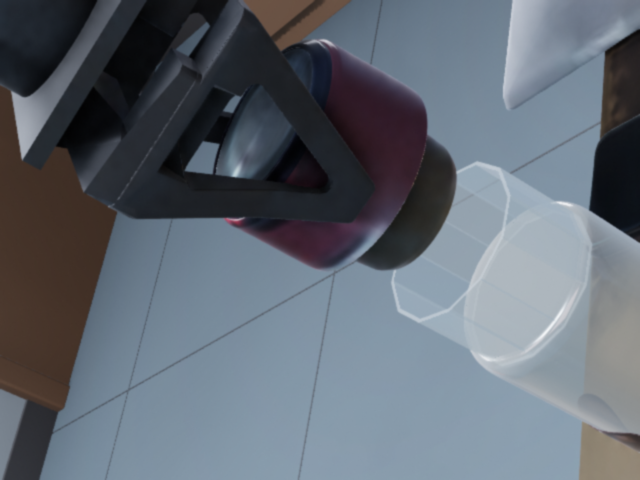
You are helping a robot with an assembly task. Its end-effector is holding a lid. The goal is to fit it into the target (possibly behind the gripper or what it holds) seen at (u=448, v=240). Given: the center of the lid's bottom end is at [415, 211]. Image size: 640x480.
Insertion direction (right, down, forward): [0.79, 0.43, 0.44]
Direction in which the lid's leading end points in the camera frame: [0.80, 0.42, 0.43]
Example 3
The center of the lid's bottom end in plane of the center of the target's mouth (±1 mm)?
No
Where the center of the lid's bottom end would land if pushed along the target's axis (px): [452, 232]
